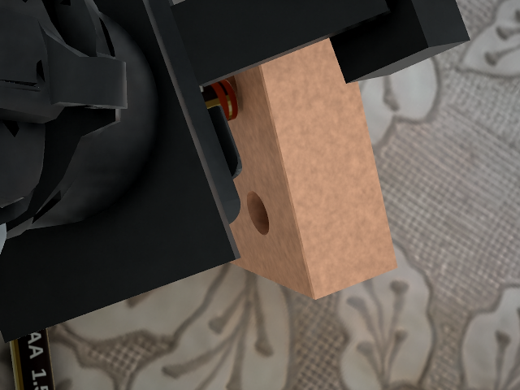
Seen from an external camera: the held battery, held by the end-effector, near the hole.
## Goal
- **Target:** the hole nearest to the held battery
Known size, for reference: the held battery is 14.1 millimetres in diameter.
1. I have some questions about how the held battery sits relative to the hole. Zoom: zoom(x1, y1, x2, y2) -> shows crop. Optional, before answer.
zoom(150, 40, 280, 170)
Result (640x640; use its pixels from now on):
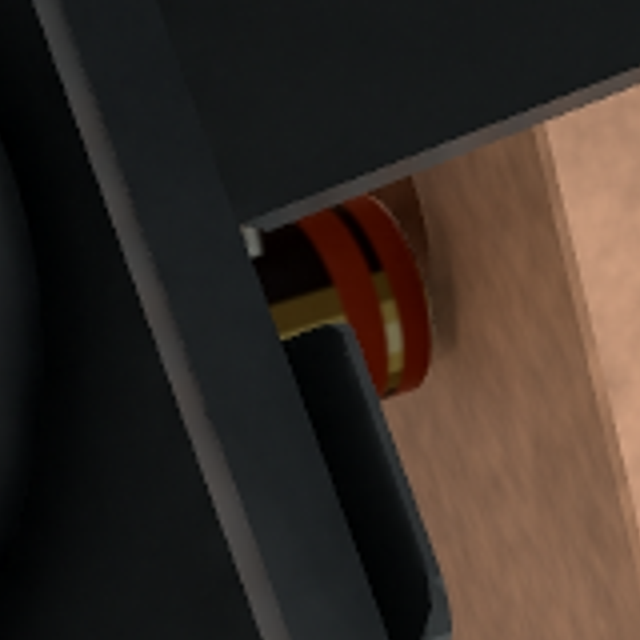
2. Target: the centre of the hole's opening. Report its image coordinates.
(374, 208)
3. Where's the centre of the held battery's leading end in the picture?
(393, 287)
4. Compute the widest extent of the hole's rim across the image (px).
236 px
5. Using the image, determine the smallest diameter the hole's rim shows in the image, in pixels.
88 px
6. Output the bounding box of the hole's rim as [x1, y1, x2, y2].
[320, 94, 429, 320]
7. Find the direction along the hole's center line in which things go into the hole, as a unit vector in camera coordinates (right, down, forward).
[0.88, -0.31, 0.37]
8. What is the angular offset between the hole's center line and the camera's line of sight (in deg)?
68°
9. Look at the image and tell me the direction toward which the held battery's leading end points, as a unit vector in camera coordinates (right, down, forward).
[0.88, -0.31, 0.36]
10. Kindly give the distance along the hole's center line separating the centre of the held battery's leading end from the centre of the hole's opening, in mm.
1.8 mm
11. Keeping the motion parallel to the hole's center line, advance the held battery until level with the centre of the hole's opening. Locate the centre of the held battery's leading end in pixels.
(416, 280)
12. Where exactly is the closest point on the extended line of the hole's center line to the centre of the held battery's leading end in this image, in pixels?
(351, 215)
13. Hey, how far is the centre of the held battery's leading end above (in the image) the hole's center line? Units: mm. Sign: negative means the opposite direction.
-5.5
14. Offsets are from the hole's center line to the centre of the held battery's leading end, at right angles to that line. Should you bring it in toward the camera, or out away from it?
Out away from it
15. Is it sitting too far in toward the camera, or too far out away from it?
Too far in toward the camera
